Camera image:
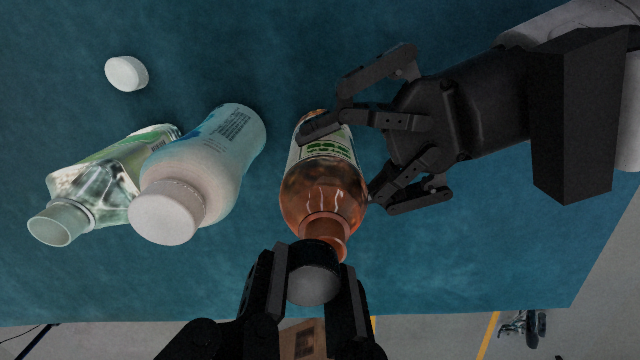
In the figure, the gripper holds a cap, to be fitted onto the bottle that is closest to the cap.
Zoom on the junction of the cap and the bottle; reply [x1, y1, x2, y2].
[250, 180, 380, 310]
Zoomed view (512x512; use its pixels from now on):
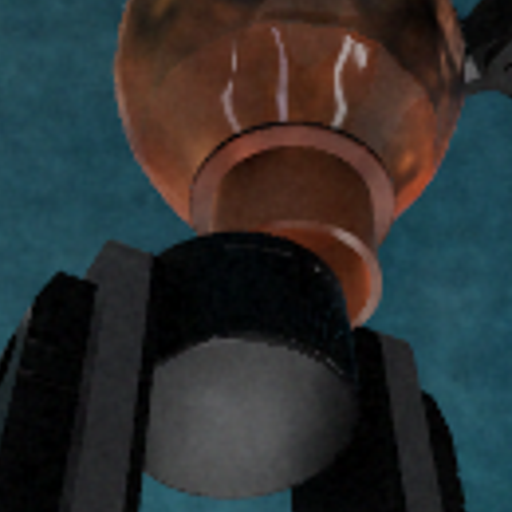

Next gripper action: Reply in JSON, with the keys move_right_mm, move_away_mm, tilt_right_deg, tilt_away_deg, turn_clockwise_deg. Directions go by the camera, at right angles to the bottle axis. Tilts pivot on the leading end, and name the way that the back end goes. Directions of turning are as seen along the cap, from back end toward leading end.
{"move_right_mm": 8.1, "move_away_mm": 3.3, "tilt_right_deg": -4, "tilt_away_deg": 1, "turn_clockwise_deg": 0}

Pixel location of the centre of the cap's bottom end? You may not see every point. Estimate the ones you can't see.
(234, 315)

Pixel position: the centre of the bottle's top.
(294, 287)

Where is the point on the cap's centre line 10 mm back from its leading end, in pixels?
(236, 376)

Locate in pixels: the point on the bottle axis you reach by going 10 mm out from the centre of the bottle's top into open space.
(295, 342)

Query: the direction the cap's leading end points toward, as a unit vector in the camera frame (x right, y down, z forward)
[-0.06, -0.48, 0.87]

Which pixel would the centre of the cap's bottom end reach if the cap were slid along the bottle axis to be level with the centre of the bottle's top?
(236, 269)

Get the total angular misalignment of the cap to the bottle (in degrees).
4
